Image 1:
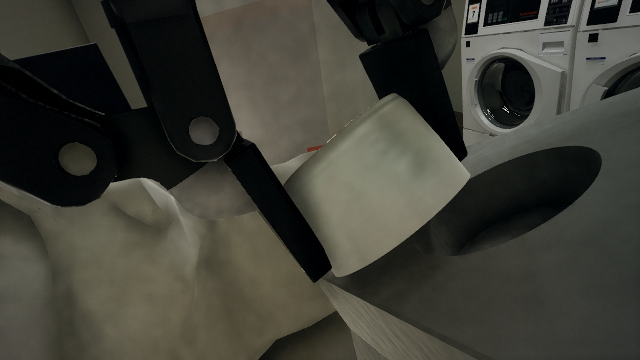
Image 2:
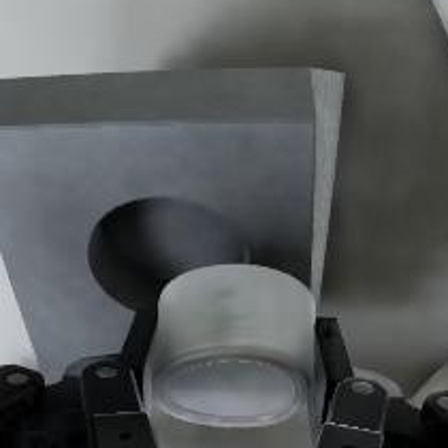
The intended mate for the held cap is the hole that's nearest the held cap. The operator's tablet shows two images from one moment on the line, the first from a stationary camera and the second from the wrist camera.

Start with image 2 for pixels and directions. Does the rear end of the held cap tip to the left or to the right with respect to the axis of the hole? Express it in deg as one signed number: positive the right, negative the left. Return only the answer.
+1

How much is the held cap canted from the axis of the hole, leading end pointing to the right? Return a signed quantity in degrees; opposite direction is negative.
-1

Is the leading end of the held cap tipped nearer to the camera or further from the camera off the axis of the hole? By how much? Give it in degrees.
9° nearer

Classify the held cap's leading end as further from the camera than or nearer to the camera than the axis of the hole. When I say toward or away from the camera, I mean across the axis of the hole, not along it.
Further
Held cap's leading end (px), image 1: (398, 226)
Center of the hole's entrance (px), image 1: (490, 198)
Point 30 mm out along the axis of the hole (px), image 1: (423, 99)
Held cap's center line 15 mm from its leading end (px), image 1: (363, 182)
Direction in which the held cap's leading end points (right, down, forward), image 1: [0.61, 0.79, -0.11]
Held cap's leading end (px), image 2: (237, 311)
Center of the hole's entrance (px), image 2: (168, 263)
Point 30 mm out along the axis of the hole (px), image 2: (155, 343)
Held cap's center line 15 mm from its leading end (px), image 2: (235, 357)
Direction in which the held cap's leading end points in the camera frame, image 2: [0.05, -0.73, 0.68]
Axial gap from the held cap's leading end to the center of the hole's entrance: 5.7 mm
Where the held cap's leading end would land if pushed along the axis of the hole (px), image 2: (237, 297)
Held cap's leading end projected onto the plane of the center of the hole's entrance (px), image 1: (410, 243)
